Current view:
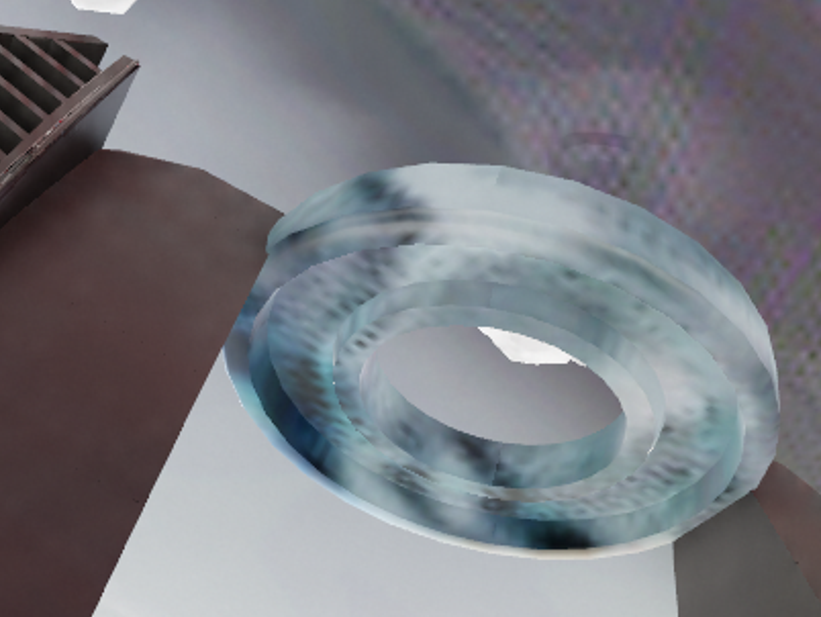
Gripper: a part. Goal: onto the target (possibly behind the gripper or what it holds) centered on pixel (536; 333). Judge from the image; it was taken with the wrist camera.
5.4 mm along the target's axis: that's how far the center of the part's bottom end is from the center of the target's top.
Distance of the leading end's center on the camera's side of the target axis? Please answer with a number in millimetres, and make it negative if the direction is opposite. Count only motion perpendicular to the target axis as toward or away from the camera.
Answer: 0
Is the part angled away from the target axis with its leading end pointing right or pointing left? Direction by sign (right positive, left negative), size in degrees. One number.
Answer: 1
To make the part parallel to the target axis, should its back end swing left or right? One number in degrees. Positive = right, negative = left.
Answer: 1
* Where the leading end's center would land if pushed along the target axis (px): (512, 325)
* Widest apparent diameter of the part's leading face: 539 px
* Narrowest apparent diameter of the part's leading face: 332 px
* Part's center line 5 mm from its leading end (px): (490, 415)
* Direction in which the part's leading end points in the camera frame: [0.22, -0.63, 0.74]
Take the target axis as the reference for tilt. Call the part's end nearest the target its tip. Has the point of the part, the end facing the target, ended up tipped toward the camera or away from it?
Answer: Toward the camera
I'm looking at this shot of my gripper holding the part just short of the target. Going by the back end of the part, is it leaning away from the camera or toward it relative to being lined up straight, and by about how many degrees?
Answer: Away from the camera, 5°
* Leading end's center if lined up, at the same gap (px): (527, 377)
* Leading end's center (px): (502, 369)
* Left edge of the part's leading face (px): (245, 306)
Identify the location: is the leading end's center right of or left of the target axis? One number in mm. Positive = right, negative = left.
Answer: -2
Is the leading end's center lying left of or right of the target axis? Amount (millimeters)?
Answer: 2 mm left
